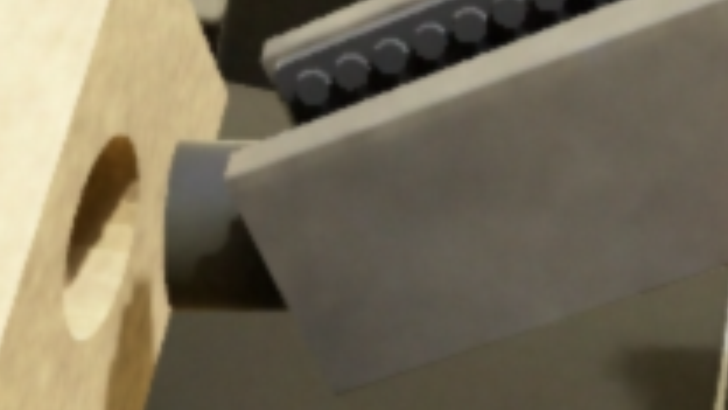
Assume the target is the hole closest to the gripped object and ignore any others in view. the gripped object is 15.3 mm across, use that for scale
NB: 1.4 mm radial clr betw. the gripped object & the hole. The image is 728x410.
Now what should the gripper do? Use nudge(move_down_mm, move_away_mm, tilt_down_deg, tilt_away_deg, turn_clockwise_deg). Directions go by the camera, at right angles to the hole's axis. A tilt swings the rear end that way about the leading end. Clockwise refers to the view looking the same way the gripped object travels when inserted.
nudge(2.0, -2.4, 9, -5, 0)

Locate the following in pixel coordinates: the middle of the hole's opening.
(103, 236)

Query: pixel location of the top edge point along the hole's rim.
(125, 134)

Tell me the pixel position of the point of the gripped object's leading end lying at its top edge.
(182, 139)

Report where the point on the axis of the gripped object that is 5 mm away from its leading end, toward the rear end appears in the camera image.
(234, 225)

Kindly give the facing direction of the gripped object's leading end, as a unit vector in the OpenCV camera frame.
[-1.00, -0.02, -0.03]

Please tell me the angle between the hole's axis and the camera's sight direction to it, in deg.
73°

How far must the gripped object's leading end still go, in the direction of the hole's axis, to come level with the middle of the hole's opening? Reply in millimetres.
5.8 mm

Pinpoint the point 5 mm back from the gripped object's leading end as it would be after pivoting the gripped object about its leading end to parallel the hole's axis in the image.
(232, 234)

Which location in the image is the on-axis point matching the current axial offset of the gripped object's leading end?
(167, 246)

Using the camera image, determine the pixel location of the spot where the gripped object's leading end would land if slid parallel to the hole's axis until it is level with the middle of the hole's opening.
(116, 214)
